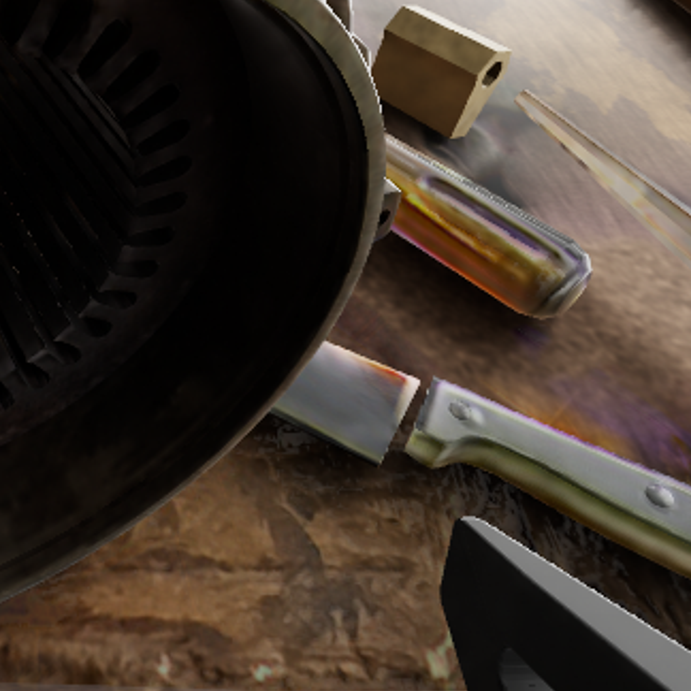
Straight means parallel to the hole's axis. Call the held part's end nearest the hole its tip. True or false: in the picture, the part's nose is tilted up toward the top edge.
True
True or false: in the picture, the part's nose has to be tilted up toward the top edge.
False
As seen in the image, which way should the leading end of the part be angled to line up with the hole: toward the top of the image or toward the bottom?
bottom
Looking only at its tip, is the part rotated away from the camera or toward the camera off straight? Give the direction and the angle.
Away from the camera, 8°
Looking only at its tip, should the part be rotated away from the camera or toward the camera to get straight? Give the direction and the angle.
Toward the camera, 8°
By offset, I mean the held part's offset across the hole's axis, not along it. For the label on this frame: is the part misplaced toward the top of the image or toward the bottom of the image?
Bottom
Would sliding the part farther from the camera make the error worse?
No
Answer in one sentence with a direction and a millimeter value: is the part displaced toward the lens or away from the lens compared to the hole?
It is displaced 9 mm toward the lens.
